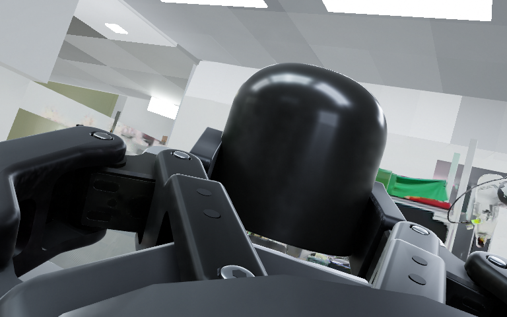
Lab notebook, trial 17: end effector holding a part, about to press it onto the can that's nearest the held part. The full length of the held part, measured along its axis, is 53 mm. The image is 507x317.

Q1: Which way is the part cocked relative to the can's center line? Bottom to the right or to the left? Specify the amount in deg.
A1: Left, 1°

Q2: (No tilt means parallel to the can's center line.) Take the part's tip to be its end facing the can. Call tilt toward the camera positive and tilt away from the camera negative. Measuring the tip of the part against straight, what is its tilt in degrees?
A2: -8°

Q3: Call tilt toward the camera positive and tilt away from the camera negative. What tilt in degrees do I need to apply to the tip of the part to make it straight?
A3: +8°
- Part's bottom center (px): (274,227)
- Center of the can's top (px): (263,239)
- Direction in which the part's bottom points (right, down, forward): [-0.30, 0.95, 0.01]
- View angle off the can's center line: 88°
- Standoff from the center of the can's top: 5.0 mm
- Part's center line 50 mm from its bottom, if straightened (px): (317,87)
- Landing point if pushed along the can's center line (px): (270,241)
